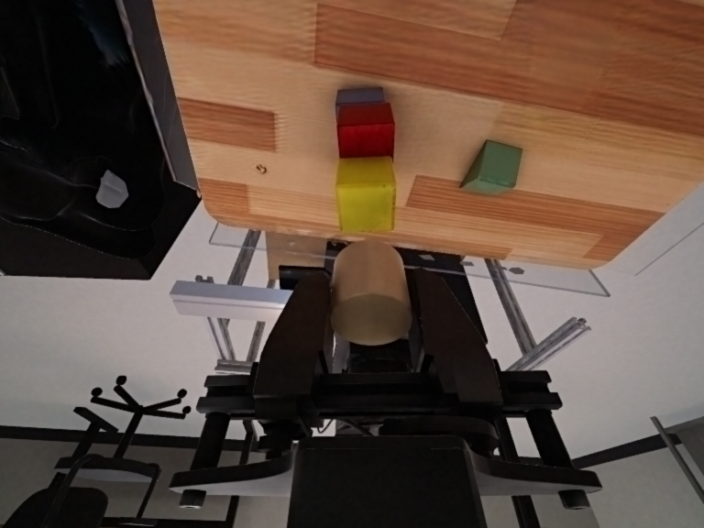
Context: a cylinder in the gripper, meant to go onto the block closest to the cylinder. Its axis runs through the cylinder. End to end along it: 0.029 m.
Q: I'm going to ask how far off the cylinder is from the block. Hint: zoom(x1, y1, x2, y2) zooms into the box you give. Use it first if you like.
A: zoom(240, 140, 490, 390)
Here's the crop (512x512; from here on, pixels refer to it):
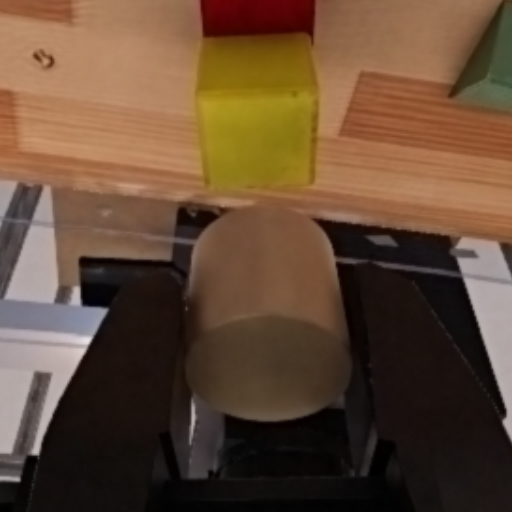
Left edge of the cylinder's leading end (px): [192, 263]
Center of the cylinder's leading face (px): [262, 261]
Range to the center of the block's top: 15.0 cm
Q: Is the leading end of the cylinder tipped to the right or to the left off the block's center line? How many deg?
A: 1 deg left
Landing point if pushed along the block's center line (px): [259, 153]
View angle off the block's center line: 36 deg
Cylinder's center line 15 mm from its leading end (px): [264, 314]
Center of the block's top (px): [257, 145]
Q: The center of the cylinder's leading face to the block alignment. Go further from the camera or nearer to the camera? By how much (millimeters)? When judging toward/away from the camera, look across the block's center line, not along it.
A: 2.5 mm nearer
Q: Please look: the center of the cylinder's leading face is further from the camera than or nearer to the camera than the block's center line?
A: Further
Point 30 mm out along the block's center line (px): [259, 231]
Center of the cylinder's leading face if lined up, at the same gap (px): [259, 252]
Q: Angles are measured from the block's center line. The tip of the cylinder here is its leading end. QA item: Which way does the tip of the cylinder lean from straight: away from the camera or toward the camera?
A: The tip leans 6° away from the camera.
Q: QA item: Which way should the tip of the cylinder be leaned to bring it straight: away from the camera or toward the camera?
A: The tip should be leaned 6° toward the camera.
